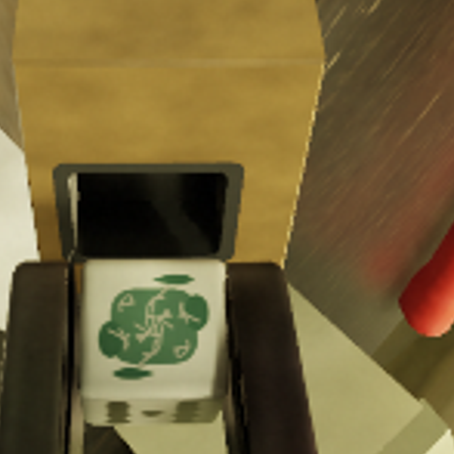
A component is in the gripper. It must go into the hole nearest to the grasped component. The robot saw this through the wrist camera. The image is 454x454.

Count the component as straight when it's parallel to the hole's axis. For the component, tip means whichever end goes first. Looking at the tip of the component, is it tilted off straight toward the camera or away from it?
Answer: Toward
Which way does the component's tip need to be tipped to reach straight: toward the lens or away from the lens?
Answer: Away from the lens, by 11°.
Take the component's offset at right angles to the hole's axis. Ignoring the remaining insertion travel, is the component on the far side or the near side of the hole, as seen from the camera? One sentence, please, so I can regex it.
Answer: It is on the near side.
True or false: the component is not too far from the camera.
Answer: True
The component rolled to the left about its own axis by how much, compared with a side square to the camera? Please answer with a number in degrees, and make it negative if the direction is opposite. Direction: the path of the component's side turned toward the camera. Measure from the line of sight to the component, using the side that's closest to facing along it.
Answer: -2
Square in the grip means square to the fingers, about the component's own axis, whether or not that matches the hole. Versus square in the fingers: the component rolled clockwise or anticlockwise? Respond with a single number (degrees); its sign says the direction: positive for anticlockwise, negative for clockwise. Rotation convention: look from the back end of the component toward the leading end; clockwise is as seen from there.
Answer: -1
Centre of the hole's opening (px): (148, 217)
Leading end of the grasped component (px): (151, 280)
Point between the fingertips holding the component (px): (150, 301)
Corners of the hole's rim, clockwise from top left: (68, 172), (229, 171), (219, 255), (75, 256)
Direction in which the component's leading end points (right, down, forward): [-0.03, -0.81, 0.59]
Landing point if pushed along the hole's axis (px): (149, 190)
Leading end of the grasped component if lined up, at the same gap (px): (150, 304)
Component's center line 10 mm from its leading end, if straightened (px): (153, 356)
